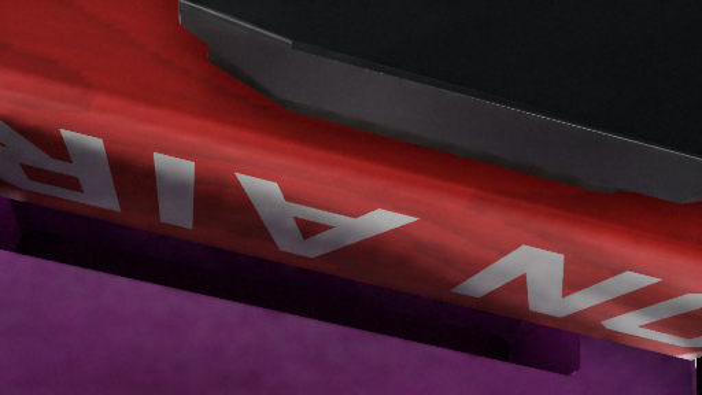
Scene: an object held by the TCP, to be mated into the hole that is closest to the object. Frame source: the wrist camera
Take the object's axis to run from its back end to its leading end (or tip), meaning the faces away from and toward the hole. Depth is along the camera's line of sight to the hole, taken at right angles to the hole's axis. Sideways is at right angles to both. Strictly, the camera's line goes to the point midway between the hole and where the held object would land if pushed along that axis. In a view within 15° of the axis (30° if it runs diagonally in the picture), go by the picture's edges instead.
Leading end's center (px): (366, 227)
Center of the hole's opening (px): (293, 263)
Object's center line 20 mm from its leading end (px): (422, 156)
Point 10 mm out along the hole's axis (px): (308, 228)
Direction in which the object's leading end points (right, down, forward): [-0.20, 0.31, 0.93]
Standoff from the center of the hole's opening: 17 mm
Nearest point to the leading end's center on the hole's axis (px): (320, 199)
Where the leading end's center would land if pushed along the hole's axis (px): (332, 287)
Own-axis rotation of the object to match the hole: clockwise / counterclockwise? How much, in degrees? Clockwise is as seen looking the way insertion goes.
0.3 deg counterclockwise
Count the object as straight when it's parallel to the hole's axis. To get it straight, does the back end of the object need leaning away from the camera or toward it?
Away from the camera
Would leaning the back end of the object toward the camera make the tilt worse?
Yes
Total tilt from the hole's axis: 9.6 deg
